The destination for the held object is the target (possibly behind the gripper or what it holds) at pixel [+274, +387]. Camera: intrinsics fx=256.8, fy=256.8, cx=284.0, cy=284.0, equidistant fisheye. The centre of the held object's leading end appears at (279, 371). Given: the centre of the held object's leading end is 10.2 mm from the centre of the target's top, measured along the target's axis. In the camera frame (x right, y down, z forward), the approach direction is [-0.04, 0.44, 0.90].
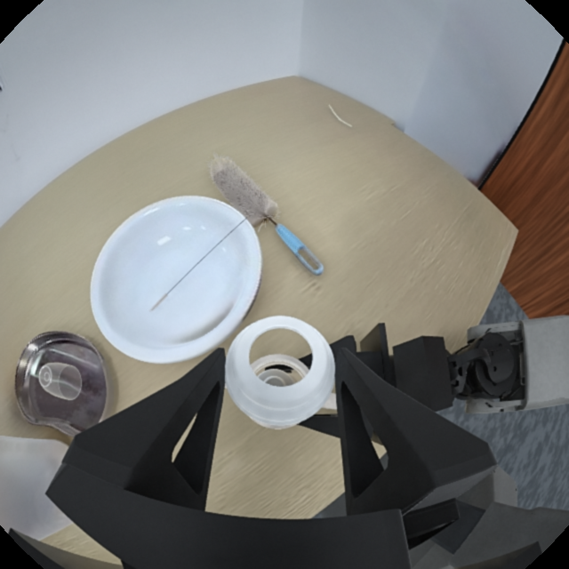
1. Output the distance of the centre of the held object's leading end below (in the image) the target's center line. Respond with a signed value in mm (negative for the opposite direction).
-6.9

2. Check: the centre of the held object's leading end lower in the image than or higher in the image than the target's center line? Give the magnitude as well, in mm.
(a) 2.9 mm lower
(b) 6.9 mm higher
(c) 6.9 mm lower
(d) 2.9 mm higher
b
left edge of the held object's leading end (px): (225, 369)
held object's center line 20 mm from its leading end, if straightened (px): (281, 365)
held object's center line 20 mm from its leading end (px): (280, 358)

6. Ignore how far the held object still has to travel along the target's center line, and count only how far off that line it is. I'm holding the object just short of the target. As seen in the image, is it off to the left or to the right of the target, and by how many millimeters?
To the right, 2.6 mm

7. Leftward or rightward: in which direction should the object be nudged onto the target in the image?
Leftward

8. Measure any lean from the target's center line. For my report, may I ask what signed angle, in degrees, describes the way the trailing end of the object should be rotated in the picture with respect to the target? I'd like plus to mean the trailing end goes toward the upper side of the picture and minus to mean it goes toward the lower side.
-8°

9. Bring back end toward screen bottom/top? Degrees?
Toward screen bottom, 8°
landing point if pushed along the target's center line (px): (279, 373)
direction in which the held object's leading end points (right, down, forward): [-0.04, 0.57, 0.82]
